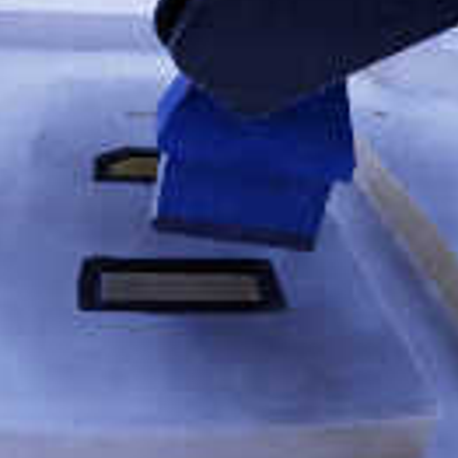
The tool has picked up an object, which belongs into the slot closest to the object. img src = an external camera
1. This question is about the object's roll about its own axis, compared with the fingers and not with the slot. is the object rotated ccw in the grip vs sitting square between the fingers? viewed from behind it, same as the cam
no
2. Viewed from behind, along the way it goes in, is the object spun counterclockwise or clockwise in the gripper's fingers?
clockwise
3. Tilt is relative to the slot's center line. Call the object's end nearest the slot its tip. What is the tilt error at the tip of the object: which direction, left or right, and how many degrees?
Left, 7°
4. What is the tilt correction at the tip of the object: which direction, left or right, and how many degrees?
Right, 7°
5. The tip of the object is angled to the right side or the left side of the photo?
It is angled to the left side.
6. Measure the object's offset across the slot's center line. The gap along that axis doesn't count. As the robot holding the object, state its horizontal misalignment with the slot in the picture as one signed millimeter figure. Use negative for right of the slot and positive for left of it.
-5.6 mm
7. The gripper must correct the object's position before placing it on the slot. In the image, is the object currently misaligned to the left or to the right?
To the right
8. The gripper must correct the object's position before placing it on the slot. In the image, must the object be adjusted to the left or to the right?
To the left
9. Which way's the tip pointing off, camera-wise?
Toward the camera.
